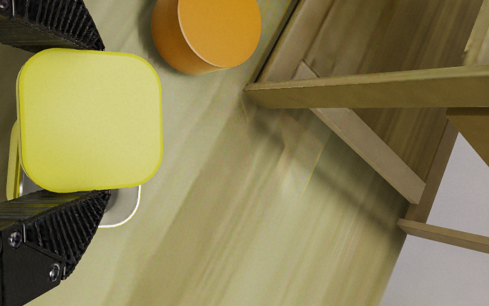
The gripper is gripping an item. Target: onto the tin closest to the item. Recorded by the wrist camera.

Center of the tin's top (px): (86, 168)
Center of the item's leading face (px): (90, 121)
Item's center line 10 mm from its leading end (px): (96, 121)
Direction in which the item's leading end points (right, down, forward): [-0.53, -0.05, 0.85]
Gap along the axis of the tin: 12.8 mm
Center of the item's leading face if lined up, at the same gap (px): (94, 170)
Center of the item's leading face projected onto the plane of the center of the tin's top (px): (82, 122)
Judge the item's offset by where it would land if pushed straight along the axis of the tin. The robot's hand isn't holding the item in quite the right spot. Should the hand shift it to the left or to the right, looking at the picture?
It should shift it to the right.
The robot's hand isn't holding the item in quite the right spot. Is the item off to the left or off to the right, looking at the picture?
It's off to the left.
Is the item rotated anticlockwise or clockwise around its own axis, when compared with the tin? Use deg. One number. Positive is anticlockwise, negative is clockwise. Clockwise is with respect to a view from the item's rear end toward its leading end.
6
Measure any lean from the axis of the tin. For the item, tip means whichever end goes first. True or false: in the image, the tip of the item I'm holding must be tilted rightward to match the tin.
False
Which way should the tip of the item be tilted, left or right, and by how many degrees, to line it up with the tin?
Left, 3 degrees
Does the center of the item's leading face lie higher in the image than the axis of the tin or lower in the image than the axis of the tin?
Higher
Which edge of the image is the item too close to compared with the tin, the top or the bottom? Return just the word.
top
